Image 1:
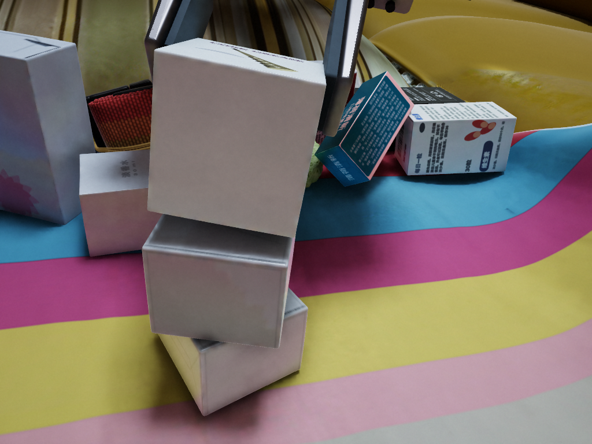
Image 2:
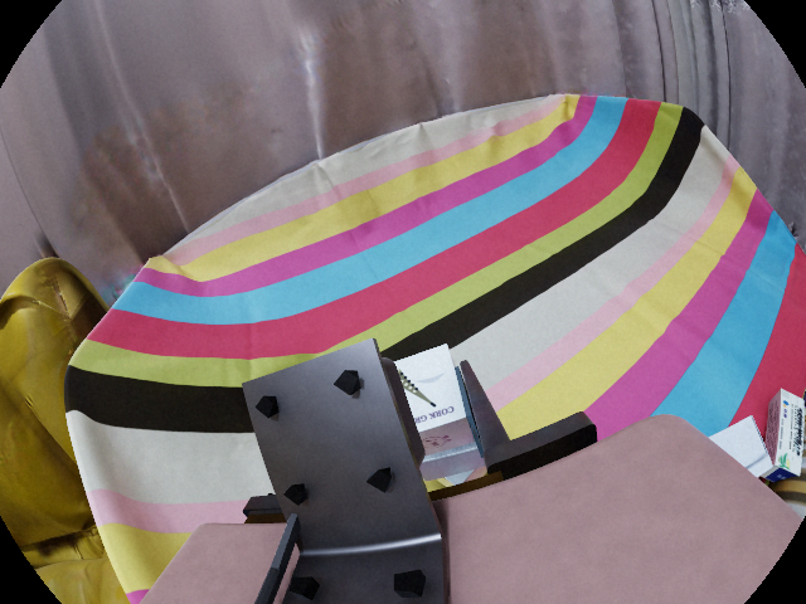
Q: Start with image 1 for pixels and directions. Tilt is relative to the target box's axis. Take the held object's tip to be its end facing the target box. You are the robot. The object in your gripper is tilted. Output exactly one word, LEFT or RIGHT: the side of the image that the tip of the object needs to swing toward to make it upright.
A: RIGHT
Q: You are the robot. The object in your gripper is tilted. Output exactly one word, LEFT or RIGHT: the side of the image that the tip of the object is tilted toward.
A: LEFT
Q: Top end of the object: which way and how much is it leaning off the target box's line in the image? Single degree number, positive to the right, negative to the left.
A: 6.2°
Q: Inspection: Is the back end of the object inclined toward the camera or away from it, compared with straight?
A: The back end is inclined 6.7° away from the camera.
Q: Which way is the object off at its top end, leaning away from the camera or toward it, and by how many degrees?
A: Away from the camera, 6.7°
